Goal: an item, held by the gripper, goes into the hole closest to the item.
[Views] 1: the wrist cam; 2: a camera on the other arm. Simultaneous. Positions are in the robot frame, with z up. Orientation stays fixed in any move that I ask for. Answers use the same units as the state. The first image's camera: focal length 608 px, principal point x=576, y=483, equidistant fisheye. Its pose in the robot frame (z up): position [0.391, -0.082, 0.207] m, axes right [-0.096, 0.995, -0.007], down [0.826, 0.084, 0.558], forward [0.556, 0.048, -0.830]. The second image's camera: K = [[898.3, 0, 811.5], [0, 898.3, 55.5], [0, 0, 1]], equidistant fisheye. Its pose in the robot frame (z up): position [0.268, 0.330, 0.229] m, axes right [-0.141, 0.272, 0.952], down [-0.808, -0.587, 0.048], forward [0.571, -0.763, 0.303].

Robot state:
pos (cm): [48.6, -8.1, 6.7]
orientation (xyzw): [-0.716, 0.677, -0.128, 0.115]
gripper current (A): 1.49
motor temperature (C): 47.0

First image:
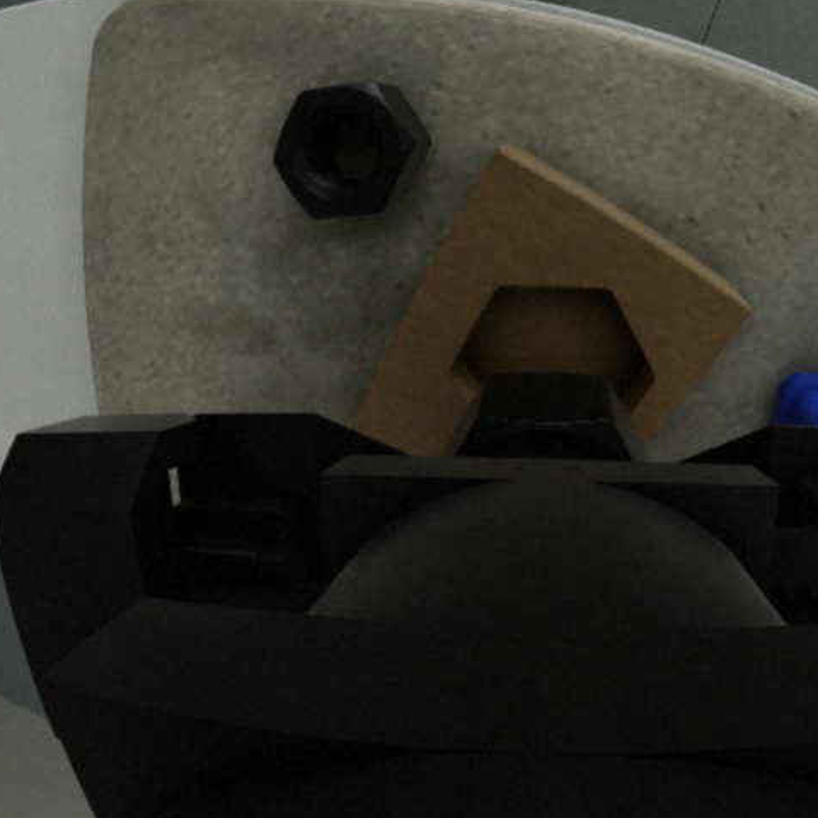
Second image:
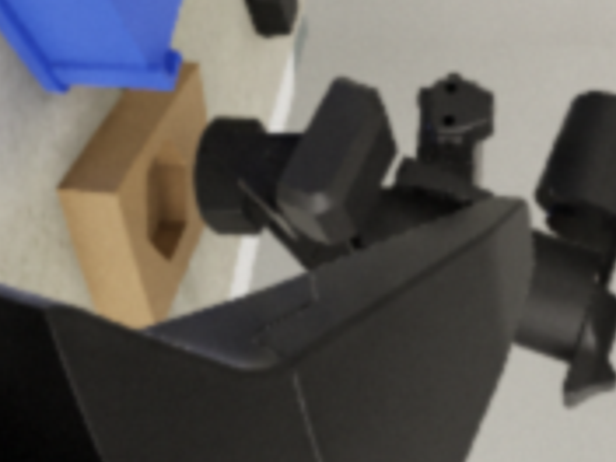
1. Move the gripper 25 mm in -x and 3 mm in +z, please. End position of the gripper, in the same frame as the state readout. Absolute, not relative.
[46.1, -8.1, 7.0]
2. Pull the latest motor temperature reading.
47.0 C
